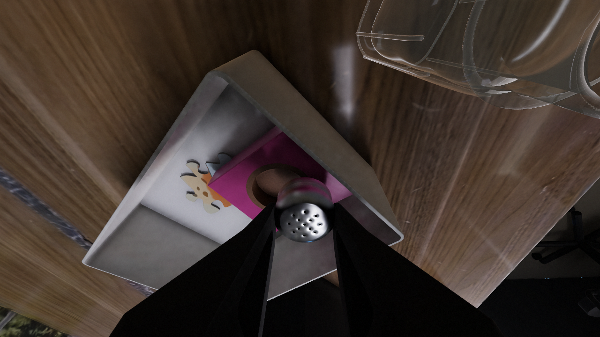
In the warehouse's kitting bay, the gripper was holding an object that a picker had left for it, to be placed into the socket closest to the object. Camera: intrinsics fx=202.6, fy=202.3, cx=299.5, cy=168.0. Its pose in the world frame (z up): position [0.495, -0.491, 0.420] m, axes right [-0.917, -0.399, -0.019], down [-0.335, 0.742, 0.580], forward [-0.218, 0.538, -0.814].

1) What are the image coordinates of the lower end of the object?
(304, 200)
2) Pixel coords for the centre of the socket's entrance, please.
(279, 191)
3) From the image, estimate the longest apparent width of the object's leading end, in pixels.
54 px
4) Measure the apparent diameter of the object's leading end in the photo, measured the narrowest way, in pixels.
44 px
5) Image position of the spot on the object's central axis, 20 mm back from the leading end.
(304, 223)
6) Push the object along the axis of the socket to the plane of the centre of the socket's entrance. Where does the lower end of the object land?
(304, 188)
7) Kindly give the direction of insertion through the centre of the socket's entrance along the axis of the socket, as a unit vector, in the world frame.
[0.00, 0.00, -1.00]
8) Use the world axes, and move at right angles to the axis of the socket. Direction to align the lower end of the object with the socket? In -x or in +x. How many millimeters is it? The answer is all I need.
+x, 14.1 mm
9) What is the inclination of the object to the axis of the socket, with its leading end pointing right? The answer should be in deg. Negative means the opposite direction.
1
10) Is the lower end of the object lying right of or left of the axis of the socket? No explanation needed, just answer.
Right
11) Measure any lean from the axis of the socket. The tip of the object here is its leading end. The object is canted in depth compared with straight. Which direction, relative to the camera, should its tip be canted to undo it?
Toward the camera
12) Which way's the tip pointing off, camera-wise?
Away from the camera.
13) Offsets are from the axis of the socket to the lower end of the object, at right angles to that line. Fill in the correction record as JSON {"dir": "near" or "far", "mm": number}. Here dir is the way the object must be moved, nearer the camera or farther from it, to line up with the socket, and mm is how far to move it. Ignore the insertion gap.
{"dir": "far", "mm": 4.0}
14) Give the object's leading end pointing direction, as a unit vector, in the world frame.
[-0.06, 0.14, -0.99]
